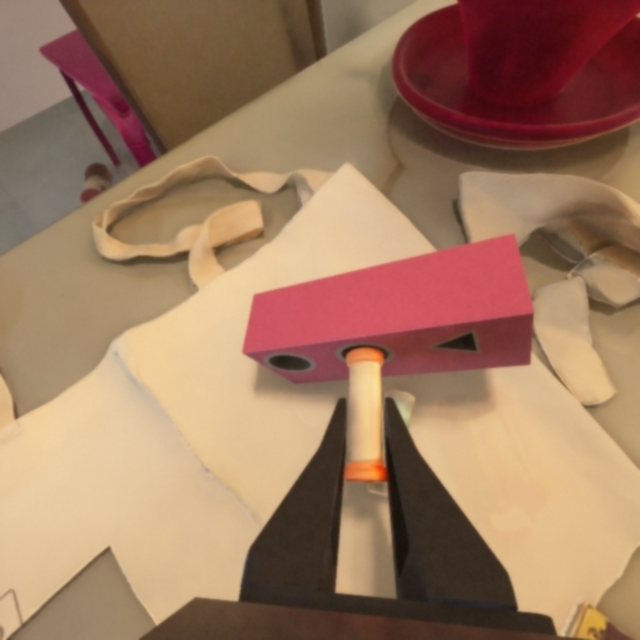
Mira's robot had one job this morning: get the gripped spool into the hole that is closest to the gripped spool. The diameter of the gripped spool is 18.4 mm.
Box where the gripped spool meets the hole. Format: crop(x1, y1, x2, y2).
crop(290, 340, 510, 560)
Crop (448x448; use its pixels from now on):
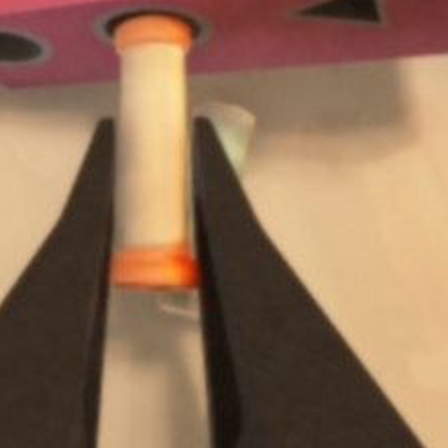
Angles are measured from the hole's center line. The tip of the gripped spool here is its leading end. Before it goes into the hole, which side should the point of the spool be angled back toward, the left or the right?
It should be angled back toward the right.
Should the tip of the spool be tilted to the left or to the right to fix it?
The tip should be tilted to the right.
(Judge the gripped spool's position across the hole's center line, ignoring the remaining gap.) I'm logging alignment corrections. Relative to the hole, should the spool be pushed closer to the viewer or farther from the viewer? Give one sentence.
It should be pushed farther from the viewer.
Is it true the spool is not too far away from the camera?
Yes
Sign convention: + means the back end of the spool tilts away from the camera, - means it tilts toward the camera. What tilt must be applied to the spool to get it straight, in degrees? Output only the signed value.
+2
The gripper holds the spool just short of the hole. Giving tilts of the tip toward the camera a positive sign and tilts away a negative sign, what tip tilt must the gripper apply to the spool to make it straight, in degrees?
+2°
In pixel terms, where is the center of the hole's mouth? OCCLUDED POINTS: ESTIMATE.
(152, 29)
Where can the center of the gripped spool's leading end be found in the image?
(152, 28)
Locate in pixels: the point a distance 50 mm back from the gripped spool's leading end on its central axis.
(154, 246)
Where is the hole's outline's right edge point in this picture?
(202, 31)
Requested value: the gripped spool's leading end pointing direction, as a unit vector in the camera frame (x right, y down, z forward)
[0.06, -0.86, 0.50]
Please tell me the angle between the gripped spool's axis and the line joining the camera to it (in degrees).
66°
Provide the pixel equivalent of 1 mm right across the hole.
4.0
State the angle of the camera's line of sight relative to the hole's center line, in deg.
68°
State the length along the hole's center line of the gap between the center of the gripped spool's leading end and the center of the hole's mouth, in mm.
0.6 mm
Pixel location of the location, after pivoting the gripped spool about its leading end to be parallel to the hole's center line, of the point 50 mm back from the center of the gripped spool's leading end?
(147, 246)
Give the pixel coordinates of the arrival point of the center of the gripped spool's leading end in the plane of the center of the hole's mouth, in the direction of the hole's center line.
(152, 26)
